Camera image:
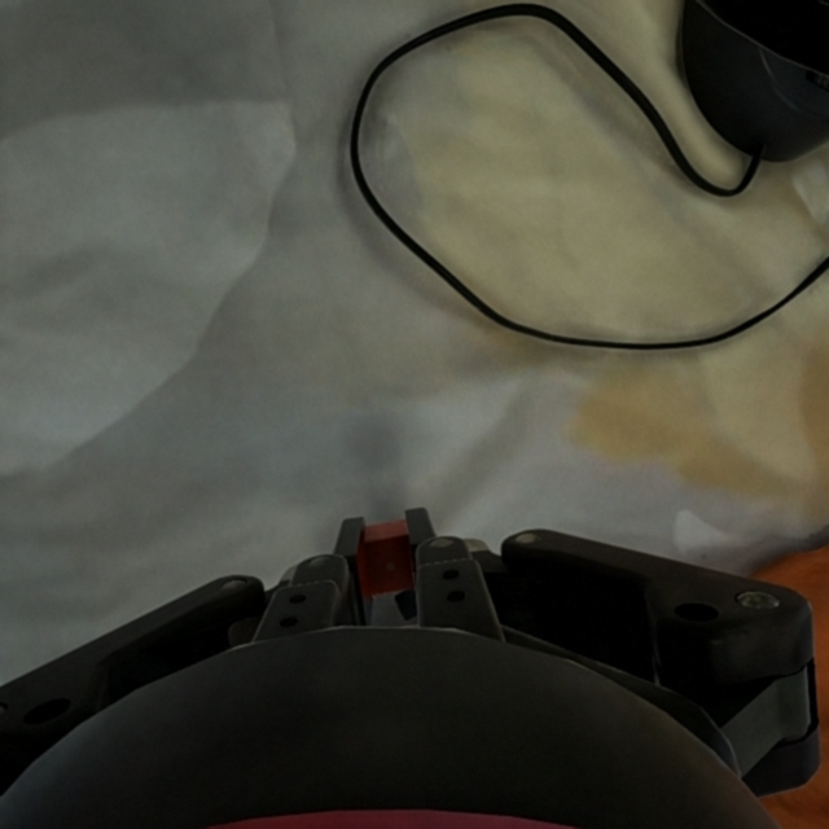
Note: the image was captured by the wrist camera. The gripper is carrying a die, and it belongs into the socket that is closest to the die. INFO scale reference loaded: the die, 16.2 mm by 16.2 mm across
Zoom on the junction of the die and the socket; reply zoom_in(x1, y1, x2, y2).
zoom_in(280, 510, 460, 690)
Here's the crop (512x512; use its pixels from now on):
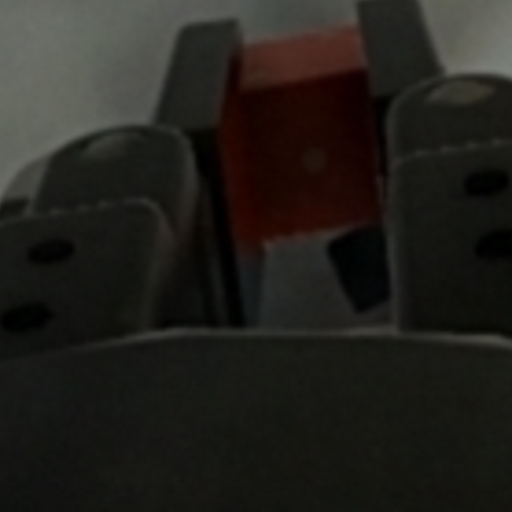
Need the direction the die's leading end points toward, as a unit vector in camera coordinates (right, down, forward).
[0.15, 0.98, 0.14]
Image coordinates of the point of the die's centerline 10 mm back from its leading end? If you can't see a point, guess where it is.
(304,113)
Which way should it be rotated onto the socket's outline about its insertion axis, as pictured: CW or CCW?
CCW
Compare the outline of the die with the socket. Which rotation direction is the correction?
Counterclockwise
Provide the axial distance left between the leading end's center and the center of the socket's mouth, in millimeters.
9 mm
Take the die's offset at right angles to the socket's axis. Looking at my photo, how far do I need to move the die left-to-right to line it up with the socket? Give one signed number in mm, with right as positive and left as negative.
+7 mm
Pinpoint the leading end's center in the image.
(319,204)
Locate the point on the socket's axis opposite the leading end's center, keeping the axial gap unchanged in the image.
(379,166)
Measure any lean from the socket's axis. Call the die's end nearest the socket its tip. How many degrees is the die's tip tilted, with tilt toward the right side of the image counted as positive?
-15°
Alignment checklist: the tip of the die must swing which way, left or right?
right
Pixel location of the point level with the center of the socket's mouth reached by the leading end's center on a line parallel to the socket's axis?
(354,279)
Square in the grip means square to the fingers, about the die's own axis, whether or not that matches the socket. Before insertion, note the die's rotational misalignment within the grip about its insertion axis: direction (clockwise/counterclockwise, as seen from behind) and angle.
Counterclockwise, 5°
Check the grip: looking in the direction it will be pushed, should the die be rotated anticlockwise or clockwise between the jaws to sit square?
It should be rotated clockwise between the jaws.
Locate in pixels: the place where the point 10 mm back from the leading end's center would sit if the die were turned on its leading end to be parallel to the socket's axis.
(281,122)
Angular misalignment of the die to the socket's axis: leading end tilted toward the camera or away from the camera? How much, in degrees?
toward, 1 deg
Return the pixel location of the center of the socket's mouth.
(413,240)
